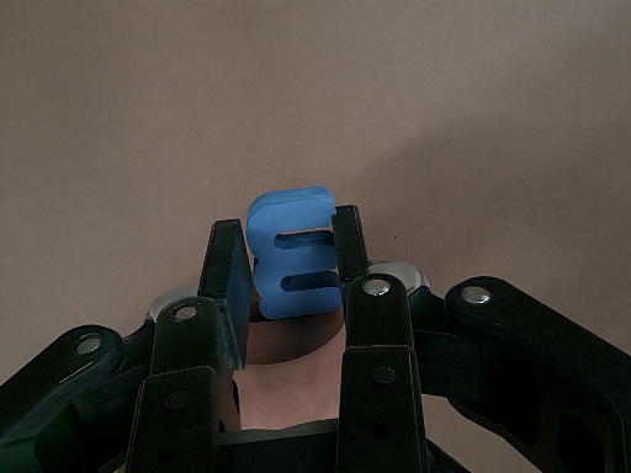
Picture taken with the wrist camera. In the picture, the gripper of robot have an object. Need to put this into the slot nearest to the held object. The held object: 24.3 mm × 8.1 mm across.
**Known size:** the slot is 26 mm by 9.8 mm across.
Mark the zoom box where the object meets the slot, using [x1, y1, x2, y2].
[200, 120, 440, 360]
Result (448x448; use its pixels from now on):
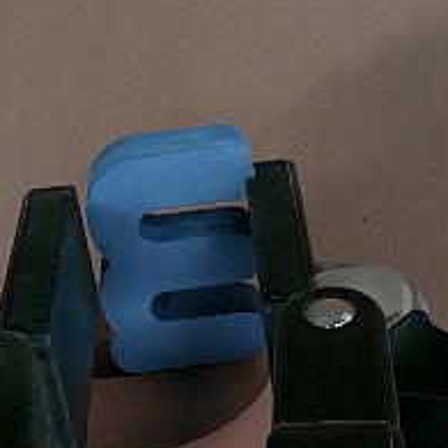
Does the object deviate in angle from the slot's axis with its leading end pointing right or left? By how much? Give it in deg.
0°
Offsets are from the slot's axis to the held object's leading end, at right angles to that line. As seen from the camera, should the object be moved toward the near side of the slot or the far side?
far
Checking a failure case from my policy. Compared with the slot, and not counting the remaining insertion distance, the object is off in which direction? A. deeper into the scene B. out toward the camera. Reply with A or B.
B
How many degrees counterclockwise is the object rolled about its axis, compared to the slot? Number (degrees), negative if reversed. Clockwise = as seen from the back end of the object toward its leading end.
1
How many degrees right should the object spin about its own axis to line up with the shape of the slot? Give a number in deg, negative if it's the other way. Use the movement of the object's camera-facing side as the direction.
-1
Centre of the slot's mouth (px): (133, 355)
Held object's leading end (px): (191, 351)
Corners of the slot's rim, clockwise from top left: (54, 345), (214, 328), (217, 367), (48, 384)
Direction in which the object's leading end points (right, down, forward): [0.09, 0.86, 0.51]
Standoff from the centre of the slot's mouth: 0.7 mm
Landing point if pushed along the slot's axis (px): (191, 355)
